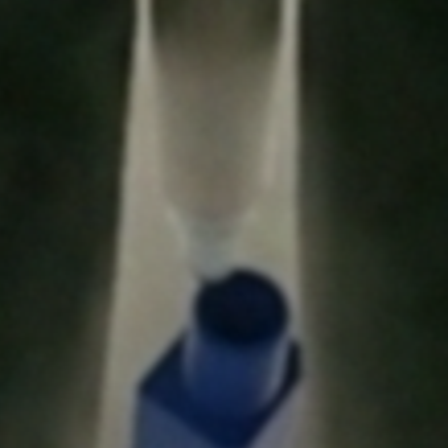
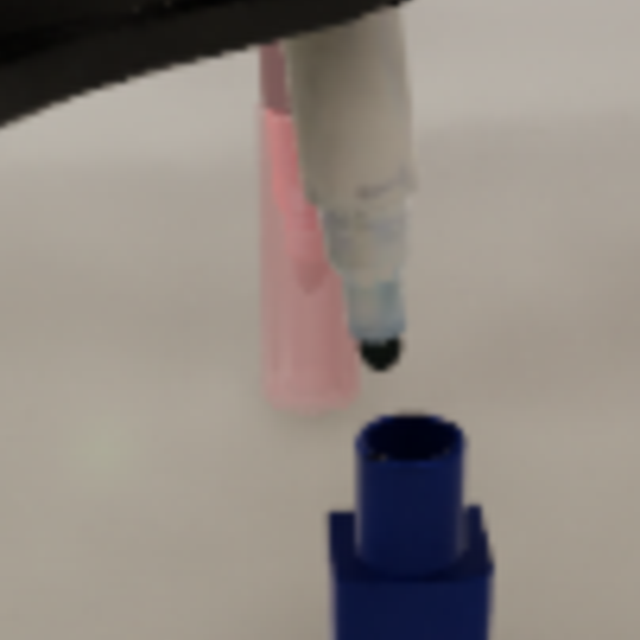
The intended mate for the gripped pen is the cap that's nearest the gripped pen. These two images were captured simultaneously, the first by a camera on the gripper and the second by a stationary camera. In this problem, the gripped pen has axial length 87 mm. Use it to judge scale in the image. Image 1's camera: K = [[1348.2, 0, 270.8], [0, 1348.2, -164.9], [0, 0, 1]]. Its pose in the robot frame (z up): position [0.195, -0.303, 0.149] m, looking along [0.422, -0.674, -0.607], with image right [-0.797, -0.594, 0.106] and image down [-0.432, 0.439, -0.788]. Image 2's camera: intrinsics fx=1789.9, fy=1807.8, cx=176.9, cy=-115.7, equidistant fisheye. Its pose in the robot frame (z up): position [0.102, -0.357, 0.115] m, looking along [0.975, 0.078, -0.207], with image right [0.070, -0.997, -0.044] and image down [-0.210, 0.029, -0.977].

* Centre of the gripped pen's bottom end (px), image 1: x=210, y=274
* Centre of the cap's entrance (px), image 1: x=241, y=308
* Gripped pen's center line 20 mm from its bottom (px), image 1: x=213, y=137
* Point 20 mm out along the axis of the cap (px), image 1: x=264, y=164
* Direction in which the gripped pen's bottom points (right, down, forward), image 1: [-0.04, 0.74, 0.67]
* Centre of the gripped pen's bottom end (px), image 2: x=383, y=368
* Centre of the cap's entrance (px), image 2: x=410, y=438
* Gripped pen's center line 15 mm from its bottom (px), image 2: x=363, y=196
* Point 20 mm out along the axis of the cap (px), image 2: x=411, y=208
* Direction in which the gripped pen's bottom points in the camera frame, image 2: [0.14, 0.97, 0.19]
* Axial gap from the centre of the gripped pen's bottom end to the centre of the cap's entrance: 5 mm
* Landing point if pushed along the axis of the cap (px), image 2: x=383, y=424
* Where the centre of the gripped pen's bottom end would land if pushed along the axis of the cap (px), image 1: x=205, y=309

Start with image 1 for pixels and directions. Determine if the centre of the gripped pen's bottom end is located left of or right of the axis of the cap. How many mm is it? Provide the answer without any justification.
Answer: 3 mm left

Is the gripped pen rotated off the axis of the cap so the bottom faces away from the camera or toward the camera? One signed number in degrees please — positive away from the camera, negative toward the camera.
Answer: +4.7

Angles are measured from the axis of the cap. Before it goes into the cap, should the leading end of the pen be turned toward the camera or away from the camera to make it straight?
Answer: toward
